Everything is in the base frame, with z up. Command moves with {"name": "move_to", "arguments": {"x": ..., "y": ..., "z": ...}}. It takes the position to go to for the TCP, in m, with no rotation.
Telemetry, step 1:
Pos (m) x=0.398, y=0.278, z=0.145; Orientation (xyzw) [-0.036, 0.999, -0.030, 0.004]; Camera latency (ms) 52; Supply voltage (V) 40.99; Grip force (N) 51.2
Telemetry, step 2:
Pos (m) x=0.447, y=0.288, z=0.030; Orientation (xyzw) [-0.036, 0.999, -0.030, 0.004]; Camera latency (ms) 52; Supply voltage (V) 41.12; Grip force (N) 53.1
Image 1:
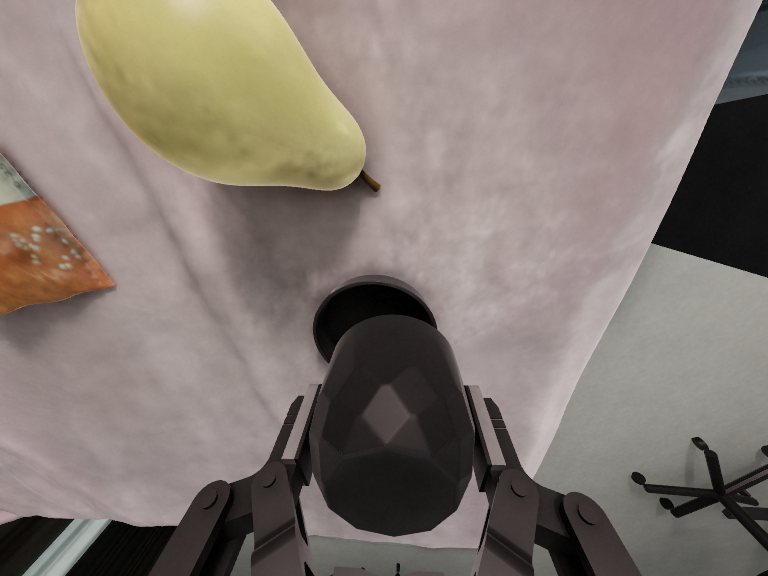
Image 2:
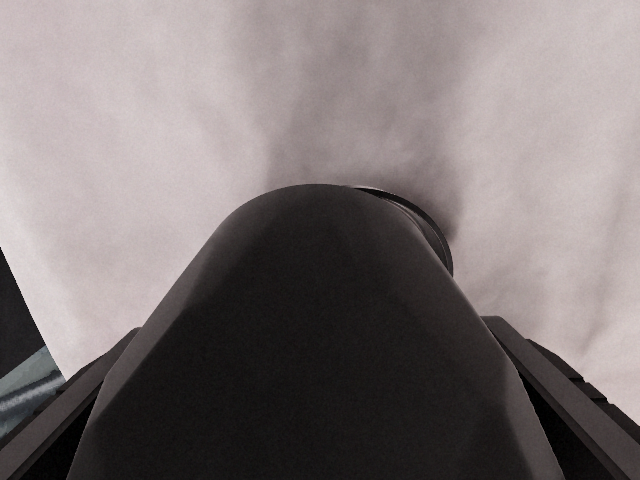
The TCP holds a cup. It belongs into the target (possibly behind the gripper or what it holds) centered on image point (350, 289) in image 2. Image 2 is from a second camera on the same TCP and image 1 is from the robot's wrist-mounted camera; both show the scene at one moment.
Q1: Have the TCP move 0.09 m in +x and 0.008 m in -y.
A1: {"name": "move_to", "arguments": {"x": 0.537, "y": 0.280, "z": 0.030}}
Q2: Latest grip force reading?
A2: 53.1 N
